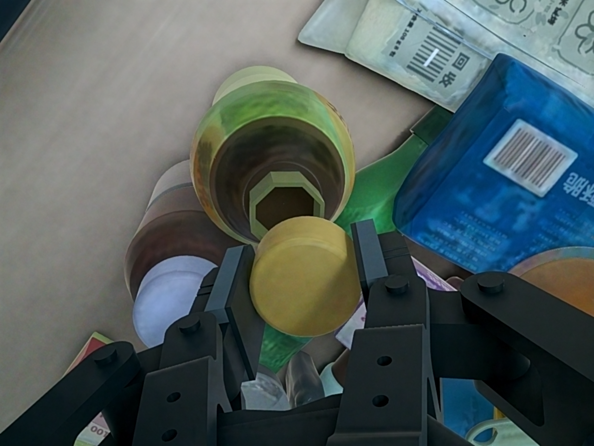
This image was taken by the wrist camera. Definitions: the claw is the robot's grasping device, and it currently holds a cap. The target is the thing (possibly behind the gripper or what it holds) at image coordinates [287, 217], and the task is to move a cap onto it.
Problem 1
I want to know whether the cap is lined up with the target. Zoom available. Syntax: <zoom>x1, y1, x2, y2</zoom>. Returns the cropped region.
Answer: <zoom>190, 140, 400, 350</zoom>
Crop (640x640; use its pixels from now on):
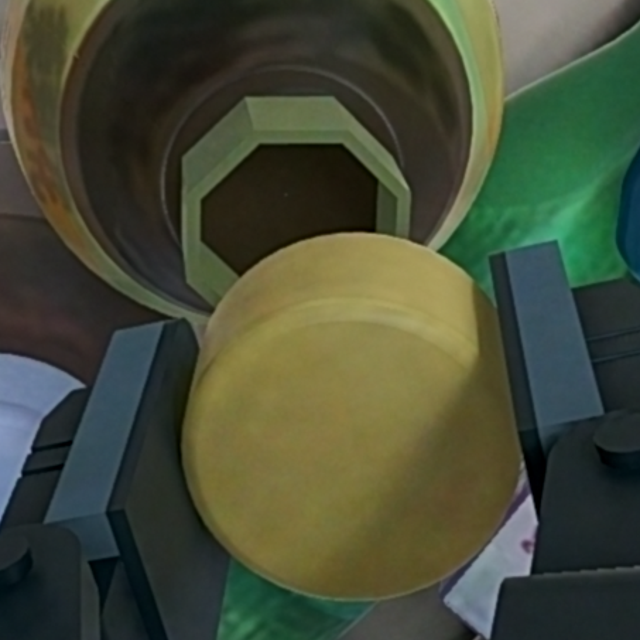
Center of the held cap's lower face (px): [357, 377]
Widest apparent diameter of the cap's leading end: 319 px
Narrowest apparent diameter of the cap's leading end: 285 px
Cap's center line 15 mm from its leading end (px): [351, 452]
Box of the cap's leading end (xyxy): [198, 228, 517, 515]
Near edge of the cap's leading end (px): [314, 232]
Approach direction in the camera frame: [-0.12, -0.35, 0.93]
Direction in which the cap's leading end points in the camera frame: [0.05, -0.38, 0.93]
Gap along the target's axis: 20 mm
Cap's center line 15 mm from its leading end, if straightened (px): [380, 448]
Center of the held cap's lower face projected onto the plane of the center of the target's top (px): [332, 296]
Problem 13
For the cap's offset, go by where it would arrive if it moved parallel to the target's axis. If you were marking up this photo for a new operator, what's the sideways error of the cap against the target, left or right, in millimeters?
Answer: Right, 2 mm
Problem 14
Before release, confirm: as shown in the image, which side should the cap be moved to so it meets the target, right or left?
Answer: Left
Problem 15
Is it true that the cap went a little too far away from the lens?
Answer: Yes
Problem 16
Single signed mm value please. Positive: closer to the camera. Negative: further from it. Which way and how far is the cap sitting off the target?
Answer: -8
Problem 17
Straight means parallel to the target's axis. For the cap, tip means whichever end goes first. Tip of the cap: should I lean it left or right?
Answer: Left.
